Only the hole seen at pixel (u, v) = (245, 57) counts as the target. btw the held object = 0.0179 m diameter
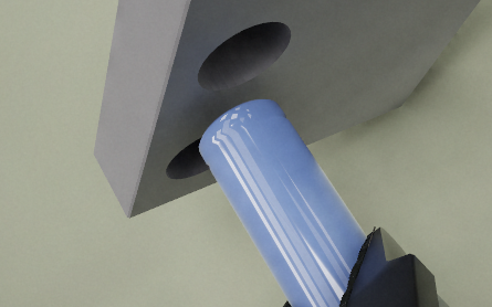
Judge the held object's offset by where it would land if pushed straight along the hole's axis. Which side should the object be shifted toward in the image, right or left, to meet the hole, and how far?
Right, 8.1 mm
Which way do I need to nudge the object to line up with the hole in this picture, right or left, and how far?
Right, 8.1 mm
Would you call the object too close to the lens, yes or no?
No
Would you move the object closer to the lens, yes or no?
Yes
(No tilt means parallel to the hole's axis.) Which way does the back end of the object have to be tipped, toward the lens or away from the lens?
Away from the lens
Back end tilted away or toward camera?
toward
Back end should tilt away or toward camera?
away
